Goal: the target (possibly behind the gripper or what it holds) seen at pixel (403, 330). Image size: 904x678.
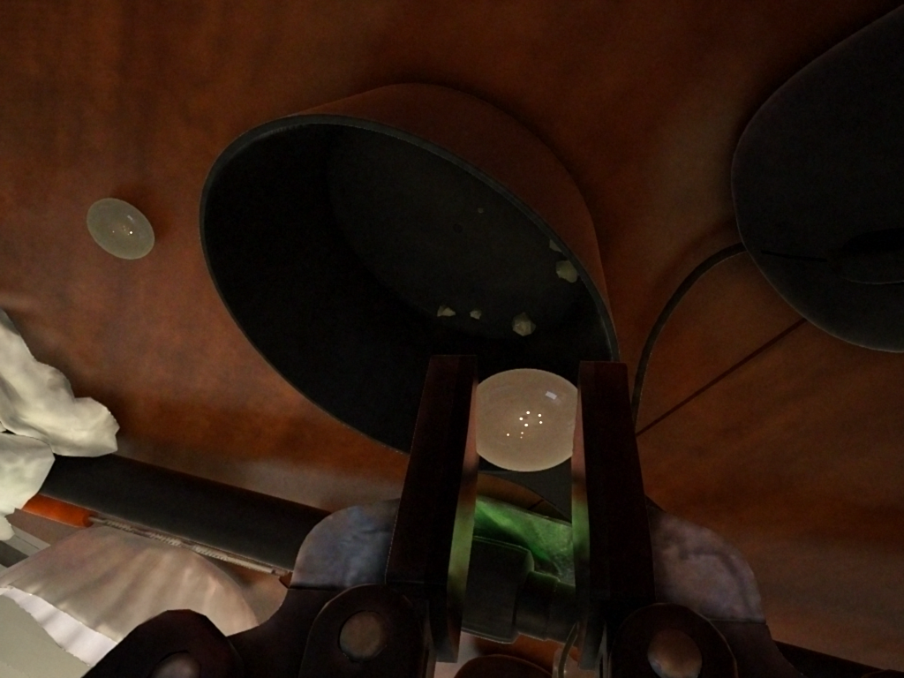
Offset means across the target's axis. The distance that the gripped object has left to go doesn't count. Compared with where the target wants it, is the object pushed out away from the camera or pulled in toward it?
Pulled in

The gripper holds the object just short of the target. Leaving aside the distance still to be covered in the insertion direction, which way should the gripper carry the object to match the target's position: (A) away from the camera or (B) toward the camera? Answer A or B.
A

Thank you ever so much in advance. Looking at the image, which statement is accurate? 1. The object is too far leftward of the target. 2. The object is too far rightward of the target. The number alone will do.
2

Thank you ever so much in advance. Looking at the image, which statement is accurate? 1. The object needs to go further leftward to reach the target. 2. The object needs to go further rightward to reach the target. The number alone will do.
1

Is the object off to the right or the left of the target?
It's off to the right.

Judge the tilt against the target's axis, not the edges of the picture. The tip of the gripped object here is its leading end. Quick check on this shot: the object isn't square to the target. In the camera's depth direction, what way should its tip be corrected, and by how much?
Toward the camera, 5°

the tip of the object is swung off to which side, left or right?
left

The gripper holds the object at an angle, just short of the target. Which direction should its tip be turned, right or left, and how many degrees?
Right, 11 degrees

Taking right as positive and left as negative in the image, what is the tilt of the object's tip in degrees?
-11°
